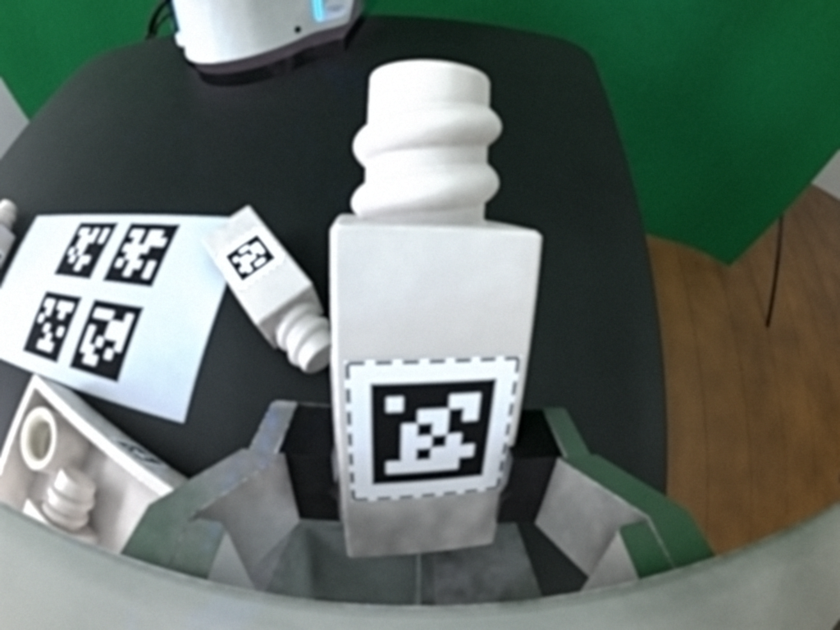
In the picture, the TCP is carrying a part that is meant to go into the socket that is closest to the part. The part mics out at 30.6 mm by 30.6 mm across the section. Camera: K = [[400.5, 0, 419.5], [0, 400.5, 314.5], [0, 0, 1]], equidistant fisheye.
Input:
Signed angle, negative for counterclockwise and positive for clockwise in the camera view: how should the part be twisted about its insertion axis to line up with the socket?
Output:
10°

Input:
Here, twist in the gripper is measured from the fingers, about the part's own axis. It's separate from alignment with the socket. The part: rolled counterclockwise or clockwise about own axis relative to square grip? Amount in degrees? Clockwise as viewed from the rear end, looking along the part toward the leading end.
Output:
8 degrees counterclockwise

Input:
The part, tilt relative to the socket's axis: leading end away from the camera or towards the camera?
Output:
away

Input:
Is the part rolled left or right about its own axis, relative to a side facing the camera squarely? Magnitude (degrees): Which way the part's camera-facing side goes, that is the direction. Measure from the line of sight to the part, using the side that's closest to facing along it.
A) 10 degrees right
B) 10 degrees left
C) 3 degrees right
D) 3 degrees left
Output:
A

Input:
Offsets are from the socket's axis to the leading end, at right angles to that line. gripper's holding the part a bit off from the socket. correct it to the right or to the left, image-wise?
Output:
to the left

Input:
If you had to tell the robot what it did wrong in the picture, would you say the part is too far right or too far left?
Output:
I'd say it's too far right.

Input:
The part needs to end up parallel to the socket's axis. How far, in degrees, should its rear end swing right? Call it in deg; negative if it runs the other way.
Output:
+1

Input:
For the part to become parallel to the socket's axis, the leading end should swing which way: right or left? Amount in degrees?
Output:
1 degree left

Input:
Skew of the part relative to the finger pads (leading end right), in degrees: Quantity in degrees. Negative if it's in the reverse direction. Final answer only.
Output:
0

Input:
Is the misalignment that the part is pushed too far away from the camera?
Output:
Yes

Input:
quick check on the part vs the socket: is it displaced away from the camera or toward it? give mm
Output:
away from the camera, 1.7 mm
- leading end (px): [411, 505]
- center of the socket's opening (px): [354, 572]
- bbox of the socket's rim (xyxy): [273, 527, 420, 625]
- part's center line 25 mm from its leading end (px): [415, 414]
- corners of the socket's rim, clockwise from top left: [305, 527], [419, 537], [420, 625], [273, 608]
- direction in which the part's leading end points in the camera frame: [-0.04, 0.96, 0.28]
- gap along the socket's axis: 2.09 cm
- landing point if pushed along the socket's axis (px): [407, 569]
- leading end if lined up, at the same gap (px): [352, 508]
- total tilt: 9 degrees
